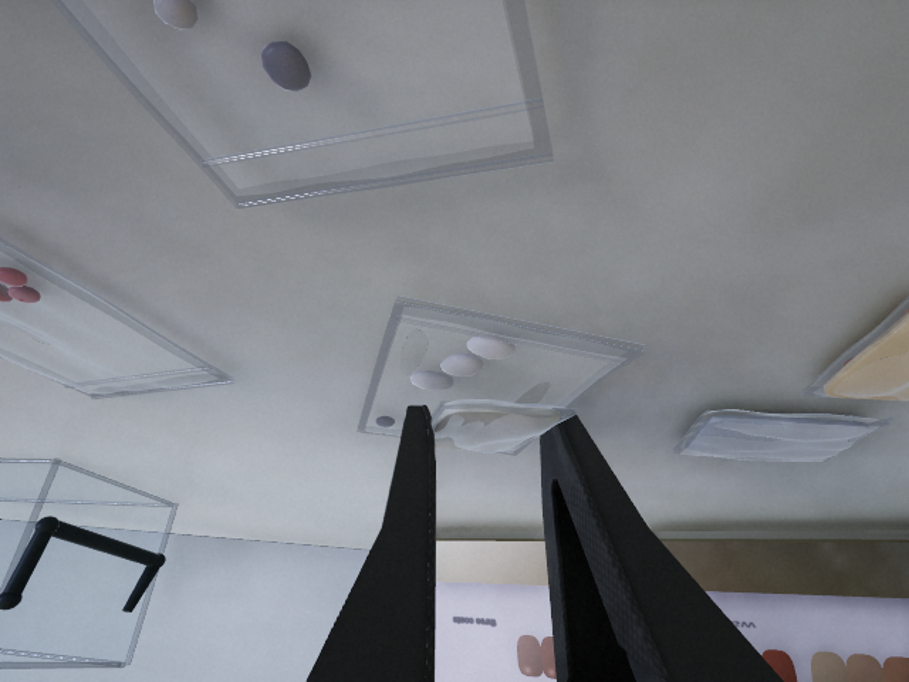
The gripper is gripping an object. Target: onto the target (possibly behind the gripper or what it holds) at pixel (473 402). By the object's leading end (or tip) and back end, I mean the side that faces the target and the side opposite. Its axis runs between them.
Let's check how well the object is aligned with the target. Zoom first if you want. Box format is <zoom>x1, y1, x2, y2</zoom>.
<zoom>290, 140, 810, 660</zoom>
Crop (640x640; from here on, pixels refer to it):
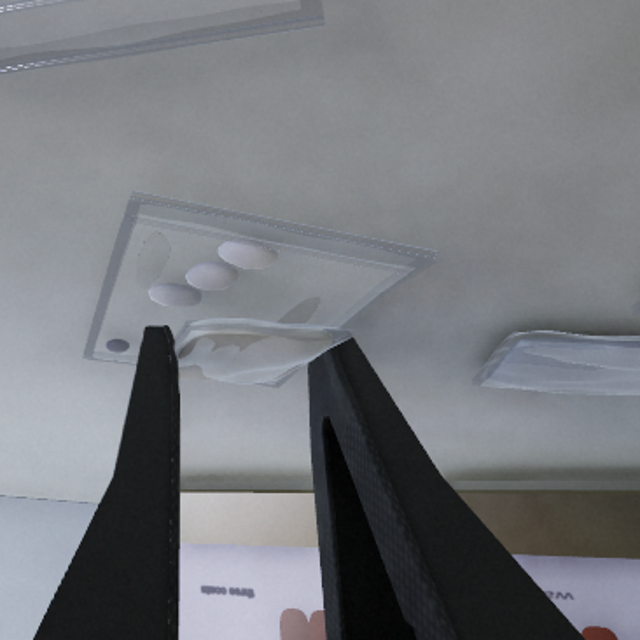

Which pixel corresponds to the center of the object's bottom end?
(241, 341)

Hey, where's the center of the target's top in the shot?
(225, 321)

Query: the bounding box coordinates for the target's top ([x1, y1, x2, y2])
[83, 201, 442, 391]

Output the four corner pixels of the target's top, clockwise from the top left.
(128, 201), (442, 260), (282, 391), (83, 361)

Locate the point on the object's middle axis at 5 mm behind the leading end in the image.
(242, 367)

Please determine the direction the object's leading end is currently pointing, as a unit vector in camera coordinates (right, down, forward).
[0.00, -0.93, 0.36]

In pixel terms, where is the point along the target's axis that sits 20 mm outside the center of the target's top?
(218, 426)

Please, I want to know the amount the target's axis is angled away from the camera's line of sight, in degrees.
68

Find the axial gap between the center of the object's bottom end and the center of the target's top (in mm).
3.8

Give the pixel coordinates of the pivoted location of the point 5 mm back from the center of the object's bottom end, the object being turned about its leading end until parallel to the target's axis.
(240, 366)

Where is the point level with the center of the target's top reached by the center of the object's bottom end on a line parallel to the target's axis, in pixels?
(242, 322)

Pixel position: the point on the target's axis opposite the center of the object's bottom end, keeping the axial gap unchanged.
(224, 340)

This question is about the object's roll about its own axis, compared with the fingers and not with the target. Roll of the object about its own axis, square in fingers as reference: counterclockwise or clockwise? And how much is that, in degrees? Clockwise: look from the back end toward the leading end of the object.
5 degrees clockwise

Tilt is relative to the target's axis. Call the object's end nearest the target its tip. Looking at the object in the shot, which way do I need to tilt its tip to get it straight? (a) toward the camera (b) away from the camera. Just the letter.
b

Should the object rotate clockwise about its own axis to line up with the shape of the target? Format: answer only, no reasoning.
Yes

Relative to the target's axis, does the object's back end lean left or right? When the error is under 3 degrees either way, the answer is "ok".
Right

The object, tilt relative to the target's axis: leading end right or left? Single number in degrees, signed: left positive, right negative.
4

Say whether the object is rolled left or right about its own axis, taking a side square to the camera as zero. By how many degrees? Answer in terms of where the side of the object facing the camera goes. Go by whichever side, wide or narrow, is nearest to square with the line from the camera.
14 degrees right
